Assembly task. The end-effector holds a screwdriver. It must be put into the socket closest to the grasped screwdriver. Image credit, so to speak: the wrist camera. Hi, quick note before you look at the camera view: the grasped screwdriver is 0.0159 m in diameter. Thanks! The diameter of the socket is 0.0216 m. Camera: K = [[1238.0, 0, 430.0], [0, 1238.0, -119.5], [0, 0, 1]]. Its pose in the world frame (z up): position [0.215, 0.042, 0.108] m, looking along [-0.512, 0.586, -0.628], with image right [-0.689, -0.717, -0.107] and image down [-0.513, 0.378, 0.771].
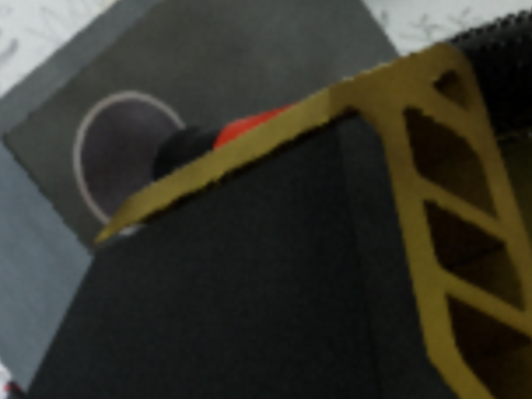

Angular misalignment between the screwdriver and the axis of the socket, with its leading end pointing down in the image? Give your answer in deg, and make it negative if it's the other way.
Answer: -2
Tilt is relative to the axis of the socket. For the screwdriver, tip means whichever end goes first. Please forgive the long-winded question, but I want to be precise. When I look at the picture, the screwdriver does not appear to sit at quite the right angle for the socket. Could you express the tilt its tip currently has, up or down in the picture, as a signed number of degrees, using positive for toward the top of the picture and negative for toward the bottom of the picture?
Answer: +2°
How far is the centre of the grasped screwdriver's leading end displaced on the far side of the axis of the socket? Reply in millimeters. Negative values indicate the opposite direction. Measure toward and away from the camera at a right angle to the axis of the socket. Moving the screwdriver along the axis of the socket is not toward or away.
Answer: +1
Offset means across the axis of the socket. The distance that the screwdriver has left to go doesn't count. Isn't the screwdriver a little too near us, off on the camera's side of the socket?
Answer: No
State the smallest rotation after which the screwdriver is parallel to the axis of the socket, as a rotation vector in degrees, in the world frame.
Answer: [7, 0, -6]
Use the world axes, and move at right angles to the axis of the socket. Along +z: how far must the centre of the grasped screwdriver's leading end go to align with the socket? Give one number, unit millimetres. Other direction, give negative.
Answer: -3
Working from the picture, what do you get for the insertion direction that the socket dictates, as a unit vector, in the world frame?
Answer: [0.00, 1.00, 0.00]
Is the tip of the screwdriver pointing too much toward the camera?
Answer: No
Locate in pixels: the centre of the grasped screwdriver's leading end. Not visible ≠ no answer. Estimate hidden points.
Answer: (191, 178)
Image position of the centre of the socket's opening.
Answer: (138, 163)
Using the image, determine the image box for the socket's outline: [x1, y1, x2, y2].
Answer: [80, 98, 192, 230]
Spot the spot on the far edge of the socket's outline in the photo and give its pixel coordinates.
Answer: (187, 143)
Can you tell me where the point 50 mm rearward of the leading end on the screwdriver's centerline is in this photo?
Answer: (377, 119)
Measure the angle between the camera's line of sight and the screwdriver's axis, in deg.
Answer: 30°
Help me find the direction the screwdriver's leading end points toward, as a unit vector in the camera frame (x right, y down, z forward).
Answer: [-0.62, 0.32, 0.71]
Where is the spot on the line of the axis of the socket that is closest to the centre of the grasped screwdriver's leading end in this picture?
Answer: (173, 148)
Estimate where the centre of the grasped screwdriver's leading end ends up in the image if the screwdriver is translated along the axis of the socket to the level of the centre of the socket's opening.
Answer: (156, 192)
